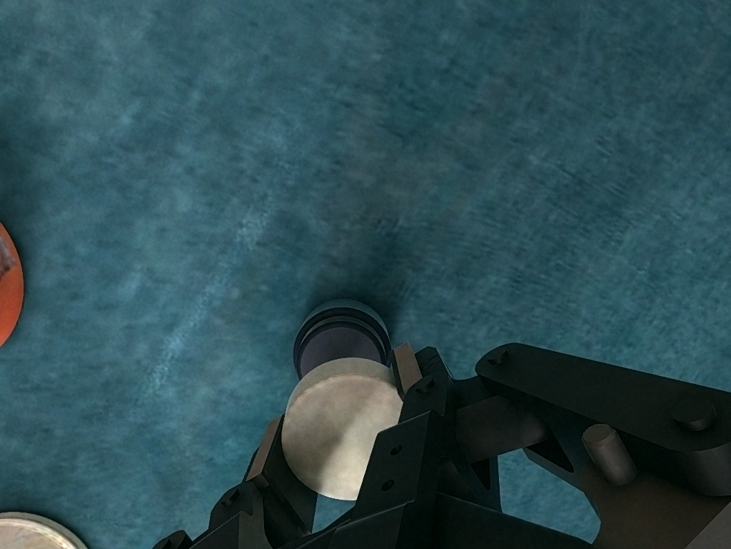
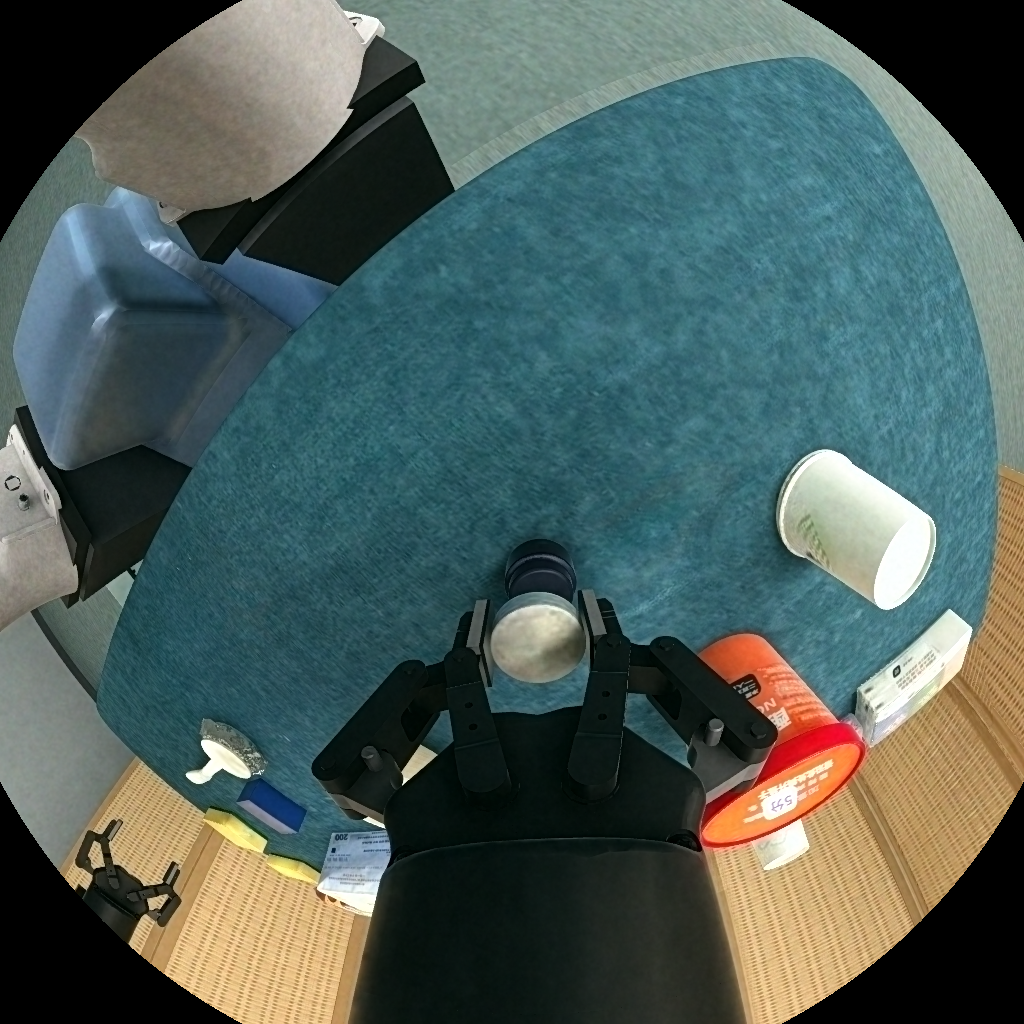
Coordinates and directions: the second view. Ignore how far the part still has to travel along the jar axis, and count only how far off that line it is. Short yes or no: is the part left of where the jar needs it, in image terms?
Yes

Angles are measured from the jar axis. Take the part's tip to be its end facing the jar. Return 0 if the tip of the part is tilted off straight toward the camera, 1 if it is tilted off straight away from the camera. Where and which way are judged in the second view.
1

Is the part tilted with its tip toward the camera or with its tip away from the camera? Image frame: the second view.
It's tilted 5° with its tip away from the camera.

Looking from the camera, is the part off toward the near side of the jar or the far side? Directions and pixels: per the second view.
Near side
